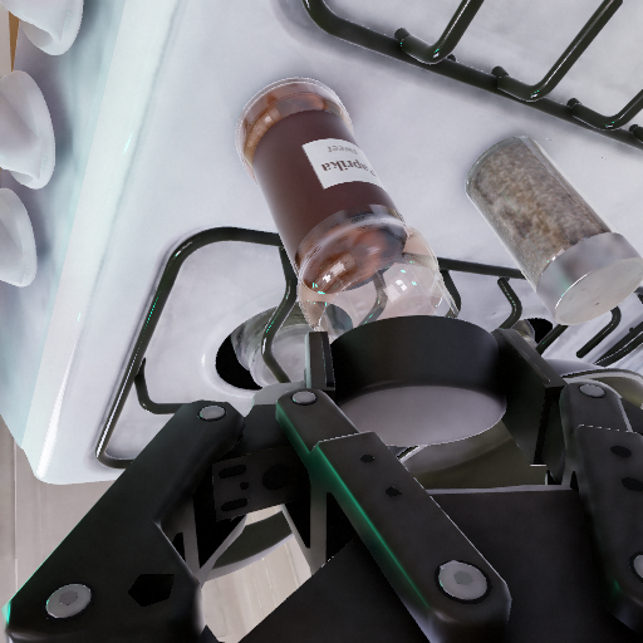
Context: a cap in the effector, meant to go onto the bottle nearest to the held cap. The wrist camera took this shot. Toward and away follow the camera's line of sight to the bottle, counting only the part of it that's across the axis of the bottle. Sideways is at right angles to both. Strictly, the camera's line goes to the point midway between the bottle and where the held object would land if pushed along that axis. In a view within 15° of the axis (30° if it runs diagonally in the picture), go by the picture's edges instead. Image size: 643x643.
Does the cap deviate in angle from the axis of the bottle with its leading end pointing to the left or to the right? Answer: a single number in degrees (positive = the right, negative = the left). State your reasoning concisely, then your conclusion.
Leading end at (409, 357)
10 mm back along its center line: (412, 389)
If it were straight, that would be at (424, 386)
The difference has a component of 12.2 px to the left
At about 3.56 px/mm, that's 12.2 / 3.56 = 3.4 mm
Its back end leans asin(3.4 / 10) = 20° that way, so its leading end points to the right
Answer: 20
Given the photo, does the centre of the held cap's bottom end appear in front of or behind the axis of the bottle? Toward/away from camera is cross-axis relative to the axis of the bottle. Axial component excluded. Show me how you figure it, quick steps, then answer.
Leading end at (409, 357), bottle at (395, 338)
Gap along the axis ≈ 13.2 mm
Pushed straight on, it lands at (392, 323)
Its miss has a component of 15.2 px toward the viewer
Scale that way ≈ 1.65 px/mm
Offset = 15.2 / 1.65 = 9.2 mm
Answer: In front
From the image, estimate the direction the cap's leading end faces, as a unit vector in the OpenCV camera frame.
[0.00, -0.87, 0.50]
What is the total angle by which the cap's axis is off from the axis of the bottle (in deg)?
20 deg
